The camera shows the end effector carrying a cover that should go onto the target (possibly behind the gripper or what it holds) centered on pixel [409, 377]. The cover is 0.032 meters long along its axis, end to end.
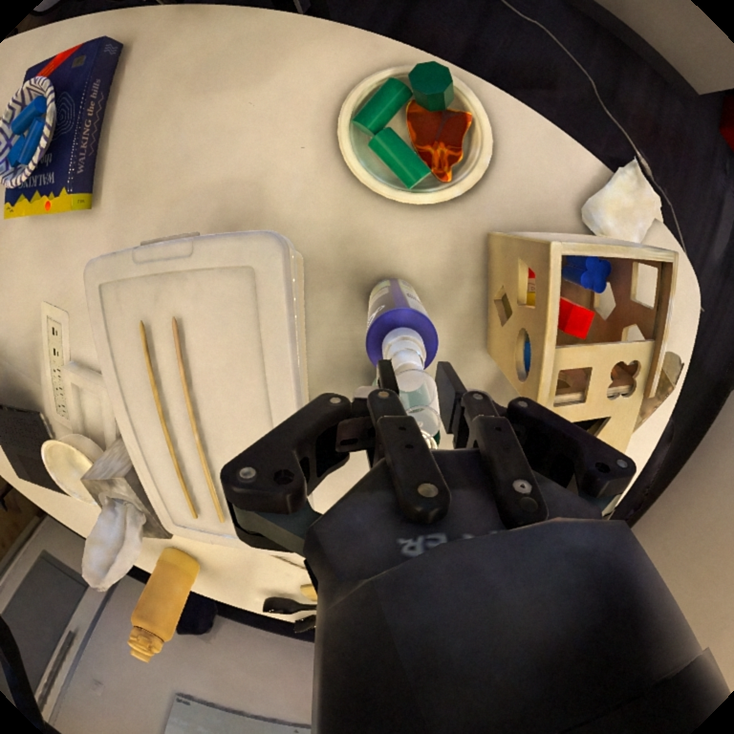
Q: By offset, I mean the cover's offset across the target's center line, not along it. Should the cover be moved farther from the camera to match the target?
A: No
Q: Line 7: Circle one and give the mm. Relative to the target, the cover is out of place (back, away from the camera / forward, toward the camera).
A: Back, away from the camera, 2.9 mm
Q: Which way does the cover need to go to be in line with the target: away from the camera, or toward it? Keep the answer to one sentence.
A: It needs to go toward the camera.
